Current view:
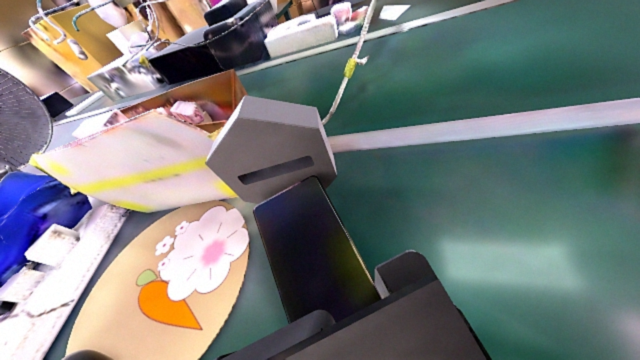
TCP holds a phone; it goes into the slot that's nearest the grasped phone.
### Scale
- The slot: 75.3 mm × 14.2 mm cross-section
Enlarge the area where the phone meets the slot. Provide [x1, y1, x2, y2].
[140, 140, 360, 360]
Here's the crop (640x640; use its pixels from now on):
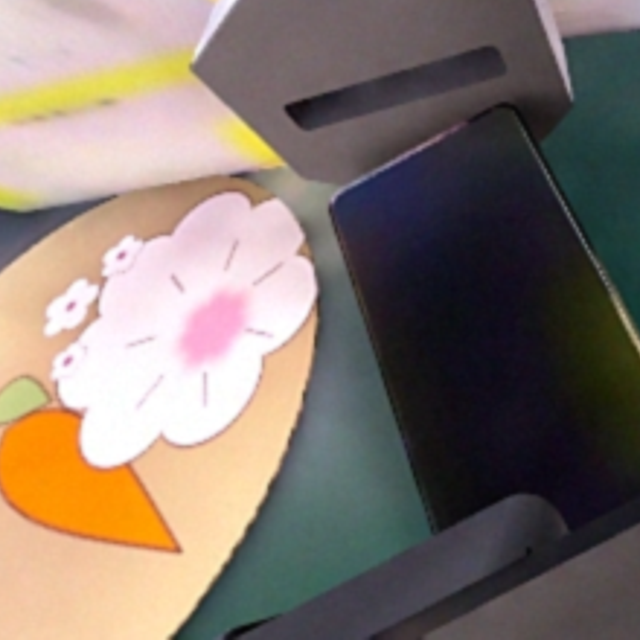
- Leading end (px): (421,150)
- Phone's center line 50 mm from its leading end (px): (478,285)
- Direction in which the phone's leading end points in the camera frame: [-0.42, -0.78, 0.47]
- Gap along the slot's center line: 11.7 mm
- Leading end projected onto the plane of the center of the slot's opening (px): (422,124)
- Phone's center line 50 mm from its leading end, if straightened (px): (415,288)

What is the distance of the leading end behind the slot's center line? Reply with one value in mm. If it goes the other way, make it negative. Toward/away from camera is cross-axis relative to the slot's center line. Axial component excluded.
16.0

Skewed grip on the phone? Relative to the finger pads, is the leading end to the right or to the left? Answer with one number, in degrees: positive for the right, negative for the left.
-1

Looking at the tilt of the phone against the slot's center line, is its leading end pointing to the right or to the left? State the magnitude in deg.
Left, 22°

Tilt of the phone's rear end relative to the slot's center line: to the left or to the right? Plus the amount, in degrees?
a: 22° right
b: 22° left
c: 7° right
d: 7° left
a

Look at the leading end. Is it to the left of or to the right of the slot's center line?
Right

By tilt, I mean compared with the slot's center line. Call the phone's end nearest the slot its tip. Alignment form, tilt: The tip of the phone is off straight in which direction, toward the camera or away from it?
The tip is off straight by 7° toward the camera.

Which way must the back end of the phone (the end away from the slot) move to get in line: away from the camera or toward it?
Toward it
